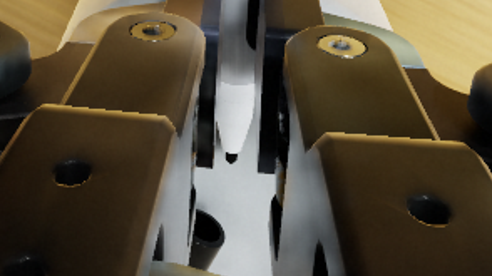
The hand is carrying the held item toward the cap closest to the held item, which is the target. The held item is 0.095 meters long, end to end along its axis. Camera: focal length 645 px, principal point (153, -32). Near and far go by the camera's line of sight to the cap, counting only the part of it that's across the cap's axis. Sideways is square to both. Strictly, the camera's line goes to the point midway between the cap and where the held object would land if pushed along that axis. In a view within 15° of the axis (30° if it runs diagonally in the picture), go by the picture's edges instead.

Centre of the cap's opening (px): (203, 226)
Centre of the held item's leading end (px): (230, 164)
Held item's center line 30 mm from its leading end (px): (239, 28)
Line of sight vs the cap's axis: 54°
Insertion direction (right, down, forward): [-0.39, 0.86, 0.32]
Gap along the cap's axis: 13 mm
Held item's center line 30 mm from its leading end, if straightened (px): (302, 37)
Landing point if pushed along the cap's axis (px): (202, 214)
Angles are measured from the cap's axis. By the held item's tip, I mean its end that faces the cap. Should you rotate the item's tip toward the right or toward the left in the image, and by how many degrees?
Toward the left, 20°
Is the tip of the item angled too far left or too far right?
Too far right
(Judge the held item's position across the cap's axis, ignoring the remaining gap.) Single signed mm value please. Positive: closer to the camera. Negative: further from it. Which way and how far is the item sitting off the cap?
-3
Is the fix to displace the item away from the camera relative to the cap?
No
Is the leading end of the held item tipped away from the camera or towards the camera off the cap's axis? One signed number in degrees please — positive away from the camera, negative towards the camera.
11
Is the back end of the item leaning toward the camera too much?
Yes
